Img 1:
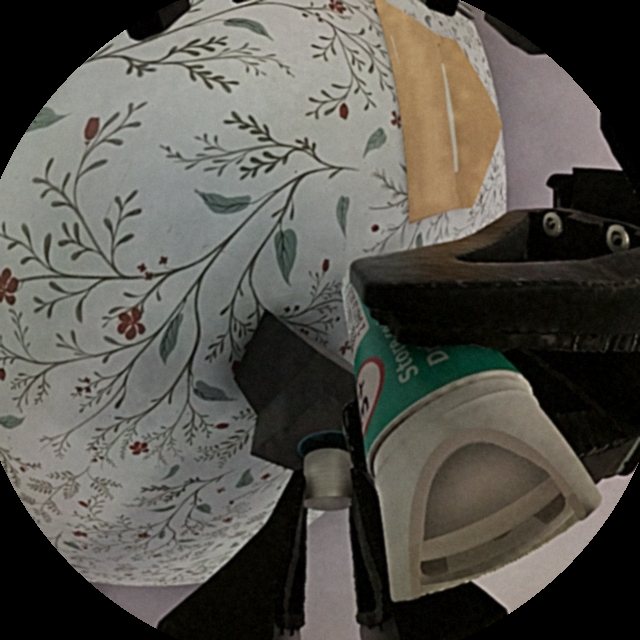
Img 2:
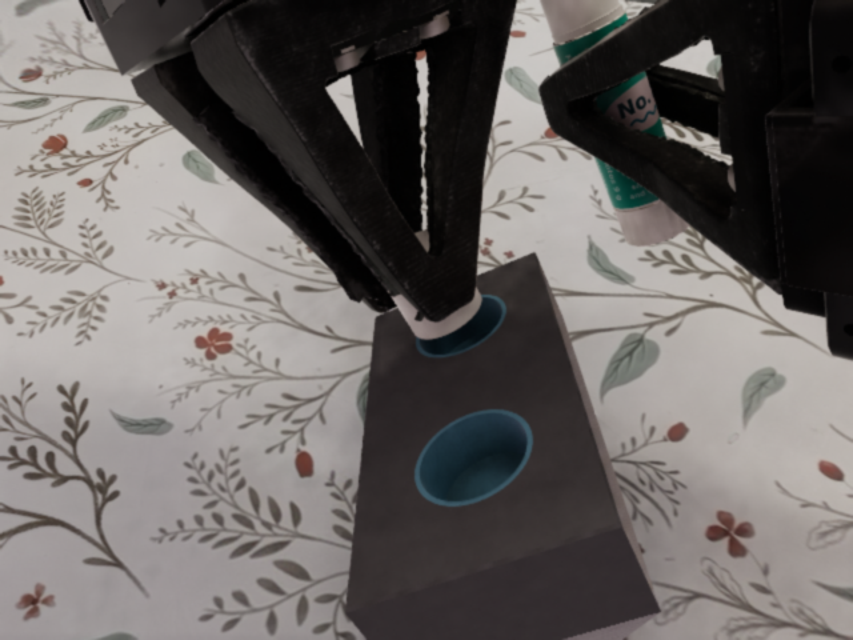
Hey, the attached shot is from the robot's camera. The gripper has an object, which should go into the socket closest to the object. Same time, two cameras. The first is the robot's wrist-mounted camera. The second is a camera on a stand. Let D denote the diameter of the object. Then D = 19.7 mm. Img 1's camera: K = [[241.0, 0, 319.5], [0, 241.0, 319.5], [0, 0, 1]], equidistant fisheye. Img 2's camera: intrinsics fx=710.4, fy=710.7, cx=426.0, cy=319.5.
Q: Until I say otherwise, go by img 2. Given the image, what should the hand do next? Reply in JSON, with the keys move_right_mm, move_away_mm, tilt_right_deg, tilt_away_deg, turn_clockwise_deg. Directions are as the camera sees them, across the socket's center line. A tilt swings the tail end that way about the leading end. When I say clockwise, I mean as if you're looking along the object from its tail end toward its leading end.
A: {"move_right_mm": 1.7, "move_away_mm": 0.7, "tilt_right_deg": 3, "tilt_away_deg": -2, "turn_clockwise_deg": 0}
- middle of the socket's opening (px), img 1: (328, 448)
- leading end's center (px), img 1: (328, 459)
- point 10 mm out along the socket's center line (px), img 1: (329, 468)
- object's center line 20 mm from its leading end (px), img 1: (329, 503)
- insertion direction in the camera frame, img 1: [-0.05, -0.45, 0.89]
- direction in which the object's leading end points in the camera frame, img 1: [0.01, -0.47, 0.88]
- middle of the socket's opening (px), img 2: (460, 324)
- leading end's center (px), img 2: (447, 314)
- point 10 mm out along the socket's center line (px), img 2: (444, 294)
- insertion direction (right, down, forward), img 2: [0.42, 0.77, 0.48]
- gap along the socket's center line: 4.8 mm
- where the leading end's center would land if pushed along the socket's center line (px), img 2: (455, 329)
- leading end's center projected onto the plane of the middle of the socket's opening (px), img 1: (327, 450)
